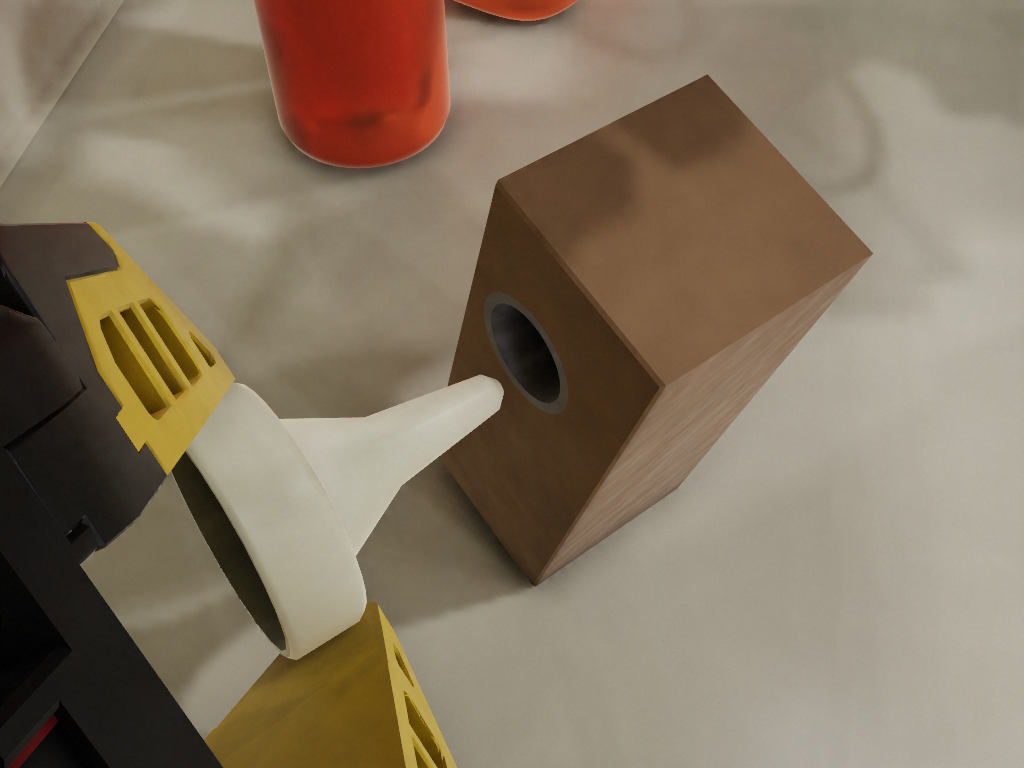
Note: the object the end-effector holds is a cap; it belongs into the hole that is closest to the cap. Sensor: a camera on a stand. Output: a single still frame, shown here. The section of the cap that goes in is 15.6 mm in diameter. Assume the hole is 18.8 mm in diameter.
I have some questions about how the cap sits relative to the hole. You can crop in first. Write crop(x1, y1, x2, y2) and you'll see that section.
crop(100, 200, 610, 710)
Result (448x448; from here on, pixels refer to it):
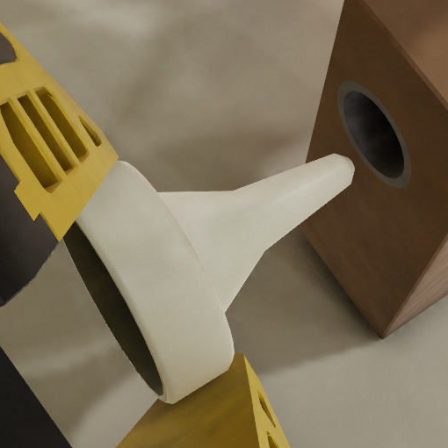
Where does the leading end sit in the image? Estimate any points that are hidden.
[349, 164]
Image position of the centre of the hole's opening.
[373, 135]
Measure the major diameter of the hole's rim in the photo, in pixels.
99 px
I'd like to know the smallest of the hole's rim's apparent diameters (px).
39 px
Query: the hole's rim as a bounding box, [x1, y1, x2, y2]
[343, 90, 403, 178]
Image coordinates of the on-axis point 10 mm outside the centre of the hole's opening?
[330, 160]
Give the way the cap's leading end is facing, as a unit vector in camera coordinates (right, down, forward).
[0.80, -0.45, 0.40]
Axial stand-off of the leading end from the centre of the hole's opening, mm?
8.3 mm
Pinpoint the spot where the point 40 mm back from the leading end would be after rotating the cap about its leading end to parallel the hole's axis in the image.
[159, 277]
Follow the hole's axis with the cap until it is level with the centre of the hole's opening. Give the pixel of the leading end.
[385, 143]
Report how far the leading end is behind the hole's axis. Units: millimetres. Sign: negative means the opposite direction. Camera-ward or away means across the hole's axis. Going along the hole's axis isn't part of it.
-3.0
